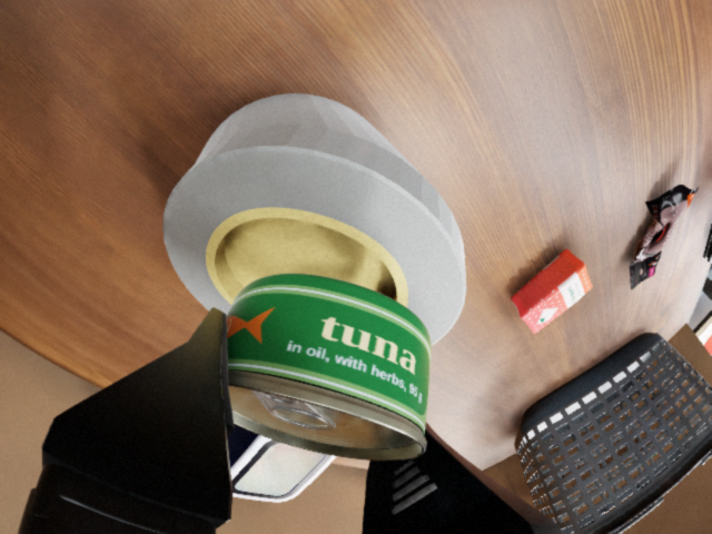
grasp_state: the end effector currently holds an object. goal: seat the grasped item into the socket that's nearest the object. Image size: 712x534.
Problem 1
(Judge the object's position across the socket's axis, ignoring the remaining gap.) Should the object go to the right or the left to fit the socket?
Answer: It should go to the left.
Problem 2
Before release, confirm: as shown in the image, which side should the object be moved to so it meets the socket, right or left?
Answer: Left
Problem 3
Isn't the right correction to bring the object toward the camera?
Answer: No
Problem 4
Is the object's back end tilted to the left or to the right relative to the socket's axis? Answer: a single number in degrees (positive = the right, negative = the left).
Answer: 0
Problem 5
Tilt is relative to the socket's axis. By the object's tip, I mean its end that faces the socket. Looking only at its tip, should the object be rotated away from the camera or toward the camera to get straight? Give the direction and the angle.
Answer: Away from the camera, 2°
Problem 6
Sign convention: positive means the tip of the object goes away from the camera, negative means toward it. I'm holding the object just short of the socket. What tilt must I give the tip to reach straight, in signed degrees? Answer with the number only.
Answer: 2
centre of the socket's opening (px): (301, 291)
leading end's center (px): (329, 335)
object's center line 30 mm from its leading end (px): (308, 414)
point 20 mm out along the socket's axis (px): (287, 333)
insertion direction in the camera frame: [0.17, -0.73, 0.66]
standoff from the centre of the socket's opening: 19.5 mm
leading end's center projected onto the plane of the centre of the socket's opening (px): (340, 293)
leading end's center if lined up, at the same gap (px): (288, 331)
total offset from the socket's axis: 16.4 mm
